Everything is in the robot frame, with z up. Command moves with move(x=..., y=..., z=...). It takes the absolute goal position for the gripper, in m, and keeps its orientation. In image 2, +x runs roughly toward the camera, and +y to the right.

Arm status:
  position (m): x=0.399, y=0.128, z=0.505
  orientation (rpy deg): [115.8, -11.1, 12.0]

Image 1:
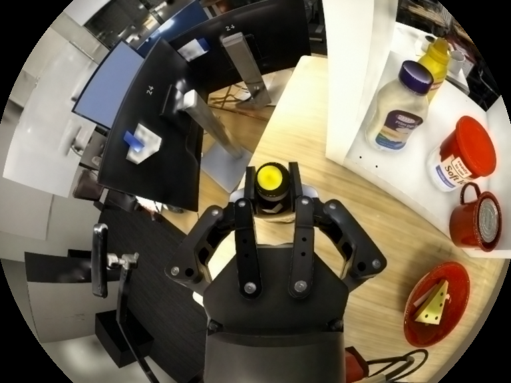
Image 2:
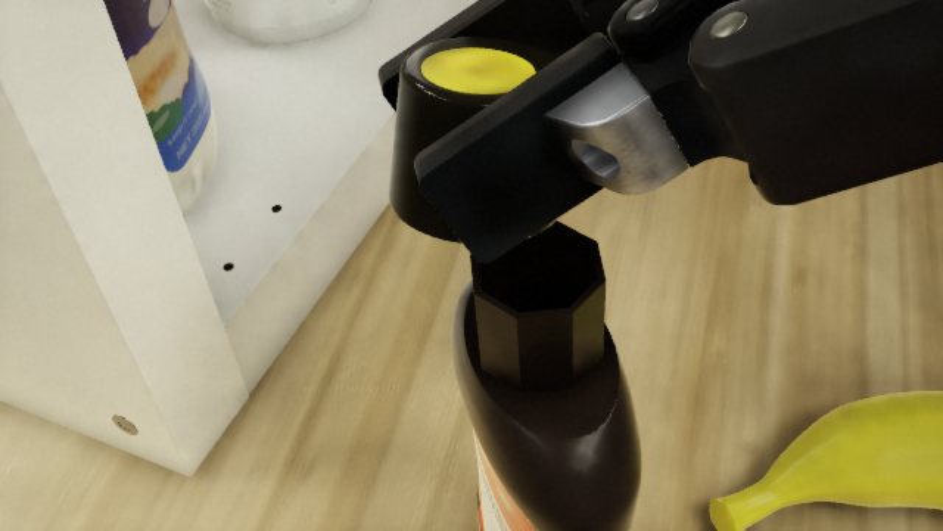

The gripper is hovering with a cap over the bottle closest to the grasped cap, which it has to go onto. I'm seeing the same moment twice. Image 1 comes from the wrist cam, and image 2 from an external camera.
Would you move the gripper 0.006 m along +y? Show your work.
Now at x=0.399, y=0.128, z=0.505
Move by x=0.000, y=0.006, z=0.000
x: 0.399 + 0.000 = 0.399
y: 0.128 + 0.006 = 0.134
z: 0.505 + 0.000 = 0.505
=> move(x=0.399, y=0.134, z=0.505)
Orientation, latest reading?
[115.8, -11.1, 12.0]
